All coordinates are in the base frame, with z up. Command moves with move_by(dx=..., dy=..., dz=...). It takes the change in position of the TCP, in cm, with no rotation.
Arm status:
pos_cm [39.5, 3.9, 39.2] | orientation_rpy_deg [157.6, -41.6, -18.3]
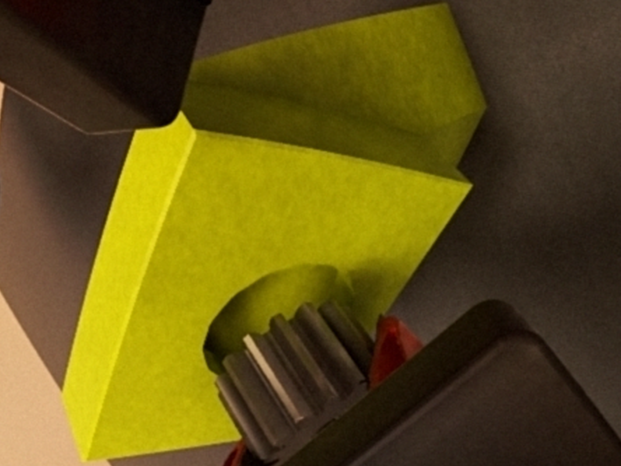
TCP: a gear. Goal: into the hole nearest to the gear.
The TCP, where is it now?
[39.5, 3.9, 39.2]
